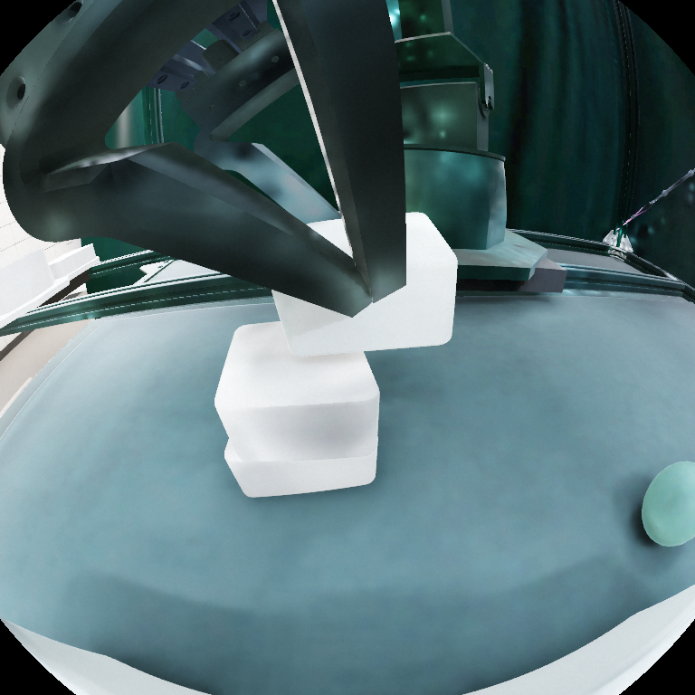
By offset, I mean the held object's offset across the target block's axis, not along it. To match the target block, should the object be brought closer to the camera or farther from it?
Closer
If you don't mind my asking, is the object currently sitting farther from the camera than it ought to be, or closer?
farther
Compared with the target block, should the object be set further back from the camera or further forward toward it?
Further forward
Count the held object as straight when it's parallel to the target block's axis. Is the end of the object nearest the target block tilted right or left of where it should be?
right
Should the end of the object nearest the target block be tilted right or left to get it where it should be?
left
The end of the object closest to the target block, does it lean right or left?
It leans right.
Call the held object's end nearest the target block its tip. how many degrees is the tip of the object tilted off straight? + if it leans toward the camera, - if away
-6°
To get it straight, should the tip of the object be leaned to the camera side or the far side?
Lean it 6° to the camera side.
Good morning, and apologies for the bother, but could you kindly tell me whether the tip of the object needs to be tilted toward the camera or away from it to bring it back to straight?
Toward
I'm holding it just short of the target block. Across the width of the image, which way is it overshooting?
To the right.
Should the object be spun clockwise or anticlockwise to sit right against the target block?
anticlockwise
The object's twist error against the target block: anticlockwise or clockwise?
The twist error is clockwise.
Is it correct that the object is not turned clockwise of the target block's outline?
No
